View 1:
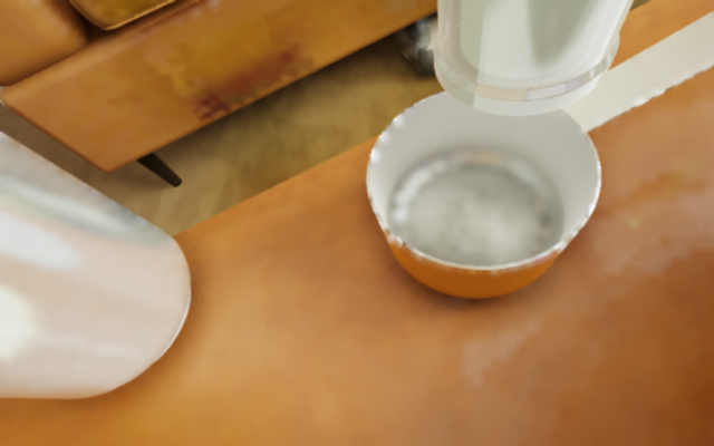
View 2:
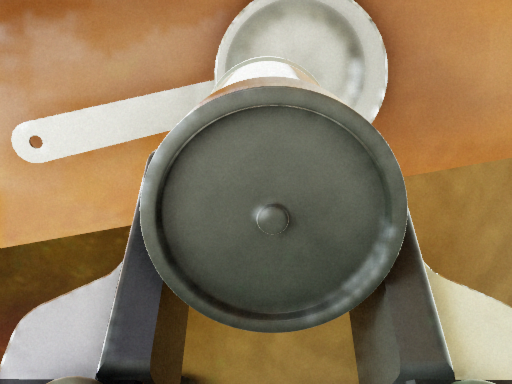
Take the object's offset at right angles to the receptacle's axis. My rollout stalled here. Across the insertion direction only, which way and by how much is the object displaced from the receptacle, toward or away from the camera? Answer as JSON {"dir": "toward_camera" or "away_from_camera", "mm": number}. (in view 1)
{"dir": "away_from_camera", "mm": 12.8}
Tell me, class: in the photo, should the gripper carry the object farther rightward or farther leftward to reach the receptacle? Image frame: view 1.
It should carry it farther leftward.
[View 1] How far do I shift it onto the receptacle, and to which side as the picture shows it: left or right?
5.5 mm to the left
